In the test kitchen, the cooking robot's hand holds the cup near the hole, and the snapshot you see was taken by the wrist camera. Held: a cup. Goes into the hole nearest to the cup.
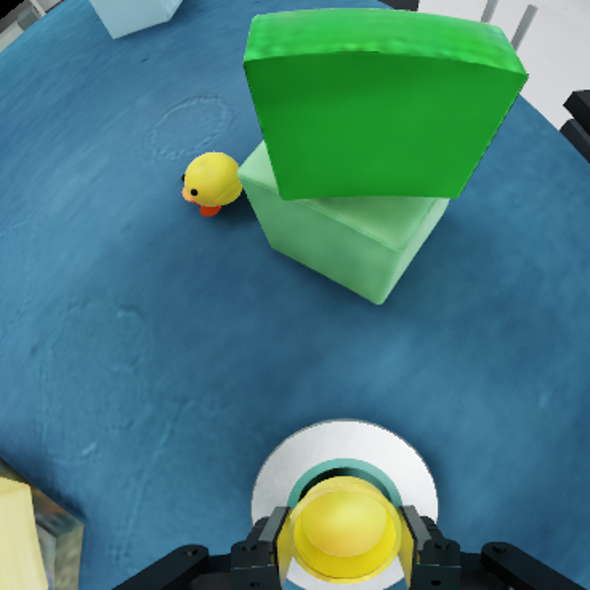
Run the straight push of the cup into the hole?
No. Swing the cup's tail end 7.4 degrees toward the camera, pivoting on its leading end. Then guide it straight in.

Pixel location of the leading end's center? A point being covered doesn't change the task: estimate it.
(344, 518)

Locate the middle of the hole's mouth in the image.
(344, 515)

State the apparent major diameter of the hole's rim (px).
99 px

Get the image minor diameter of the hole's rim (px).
93 px

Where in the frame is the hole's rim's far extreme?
(346, 560)

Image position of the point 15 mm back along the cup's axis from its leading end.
(344, 534)

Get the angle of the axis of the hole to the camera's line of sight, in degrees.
17.5 degrees

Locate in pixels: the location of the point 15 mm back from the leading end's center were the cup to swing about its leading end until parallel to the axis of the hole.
(344, 529)

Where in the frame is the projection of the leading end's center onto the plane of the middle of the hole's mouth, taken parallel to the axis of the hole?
(344, 516)

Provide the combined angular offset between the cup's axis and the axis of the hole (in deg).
7.4 degrees
